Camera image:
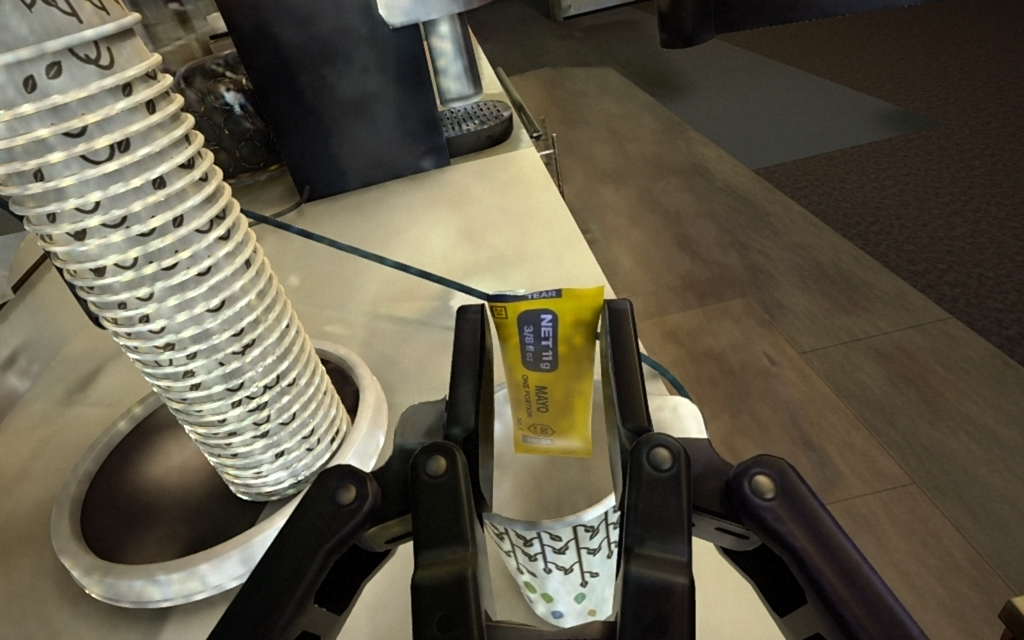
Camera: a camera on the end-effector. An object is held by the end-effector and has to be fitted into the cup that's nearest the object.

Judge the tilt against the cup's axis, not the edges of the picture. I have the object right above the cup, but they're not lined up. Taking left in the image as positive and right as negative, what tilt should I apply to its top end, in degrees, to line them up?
3.7°
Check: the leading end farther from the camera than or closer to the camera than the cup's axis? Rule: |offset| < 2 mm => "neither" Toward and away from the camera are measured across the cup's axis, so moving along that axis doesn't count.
Closer
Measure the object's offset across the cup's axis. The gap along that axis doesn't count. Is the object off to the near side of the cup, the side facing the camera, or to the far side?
near
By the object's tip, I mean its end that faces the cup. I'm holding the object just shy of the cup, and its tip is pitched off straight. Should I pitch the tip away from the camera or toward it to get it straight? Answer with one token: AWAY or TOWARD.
TOWARD
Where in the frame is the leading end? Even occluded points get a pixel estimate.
(553, 454)
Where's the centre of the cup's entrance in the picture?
(543, 438)
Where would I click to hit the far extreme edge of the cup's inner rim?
(530, 377)
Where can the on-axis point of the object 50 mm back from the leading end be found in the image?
(549, 389)
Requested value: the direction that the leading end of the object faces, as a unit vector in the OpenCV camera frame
[0.08, 0.60, 0.80]
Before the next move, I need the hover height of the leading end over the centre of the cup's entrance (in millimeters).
18.2 mm
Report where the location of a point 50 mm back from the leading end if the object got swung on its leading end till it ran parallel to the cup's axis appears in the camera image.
(531, 356)
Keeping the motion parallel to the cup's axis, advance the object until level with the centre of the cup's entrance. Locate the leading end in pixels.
(559, 484)
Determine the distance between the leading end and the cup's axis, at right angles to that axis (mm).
26.0 mm
